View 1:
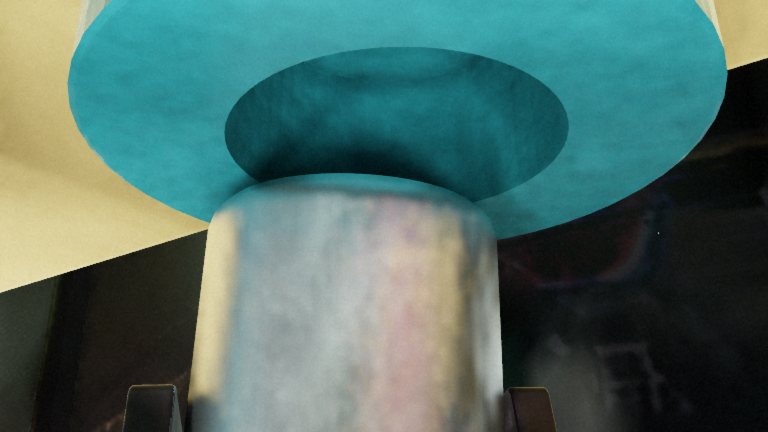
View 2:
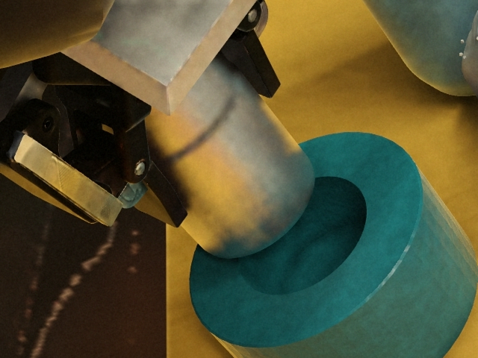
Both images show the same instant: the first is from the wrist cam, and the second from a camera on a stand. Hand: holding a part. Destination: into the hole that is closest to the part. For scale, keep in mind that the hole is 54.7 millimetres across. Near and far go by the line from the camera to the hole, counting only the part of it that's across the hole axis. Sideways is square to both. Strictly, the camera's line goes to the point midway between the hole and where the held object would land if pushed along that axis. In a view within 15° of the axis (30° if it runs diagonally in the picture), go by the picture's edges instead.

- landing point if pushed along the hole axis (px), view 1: [354, 203]
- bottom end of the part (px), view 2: [261, 210]
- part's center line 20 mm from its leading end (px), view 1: [350, 319]
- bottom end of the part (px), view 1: [354, 214]
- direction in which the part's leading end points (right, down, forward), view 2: [0.56, 0.64, 0.53]
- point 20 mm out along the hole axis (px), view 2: [274, 201]
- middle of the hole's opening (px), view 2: [301, 234]
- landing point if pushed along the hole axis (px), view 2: [264, 213]
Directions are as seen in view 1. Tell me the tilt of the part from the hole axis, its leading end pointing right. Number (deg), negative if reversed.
2.1
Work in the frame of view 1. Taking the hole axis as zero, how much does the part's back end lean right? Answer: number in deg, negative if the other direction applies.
-2.1
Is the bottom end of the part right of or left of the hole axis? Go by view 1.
left
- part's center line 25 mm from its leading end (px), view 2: [225, 168]
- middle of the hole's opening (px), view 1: [396, 146]
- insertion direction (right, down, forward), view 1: [-0.01, -0.92, 0.39]
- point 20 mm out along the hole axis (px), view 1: [398, 263]
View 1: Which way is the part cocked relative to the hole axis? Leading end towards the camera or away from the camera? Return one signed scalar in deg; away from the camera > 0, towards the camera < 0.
-4.9
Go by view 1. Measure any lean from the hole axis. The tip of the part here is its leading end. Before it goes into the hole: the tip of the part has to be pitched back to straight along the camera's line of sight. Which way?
Away from the lens
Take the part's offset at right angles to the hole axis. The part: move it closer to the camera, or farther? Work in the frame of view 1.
Closer
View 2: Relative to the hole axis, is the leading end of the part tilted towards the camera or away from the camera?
towards
